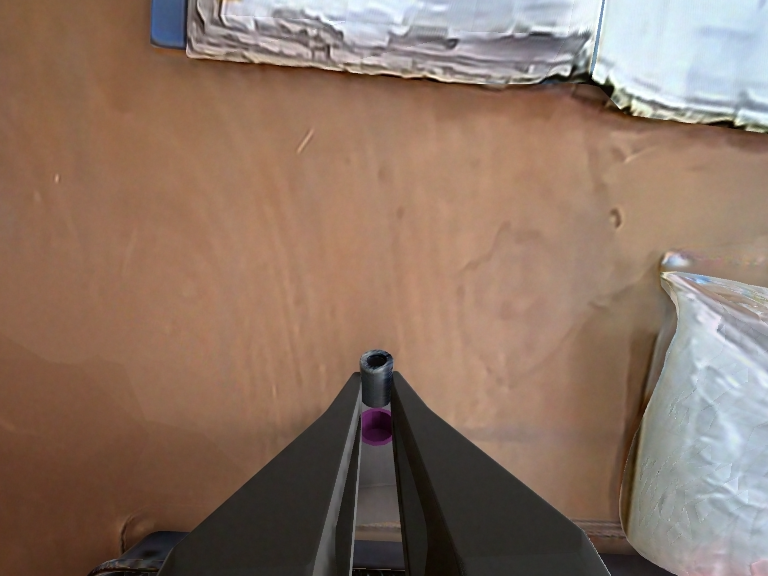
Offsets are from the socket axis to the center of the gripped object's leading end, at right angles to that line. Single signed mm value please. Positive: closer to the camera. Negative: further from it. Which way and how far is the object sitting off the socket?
3.8
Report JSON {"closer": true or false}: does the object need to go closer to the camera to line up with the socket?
{"closer": false}
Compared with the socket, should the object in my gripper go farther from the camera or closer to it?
It should go farther from the camera.
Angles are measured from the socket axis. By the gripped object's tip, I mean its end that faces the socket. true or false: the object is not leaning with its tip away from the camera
false
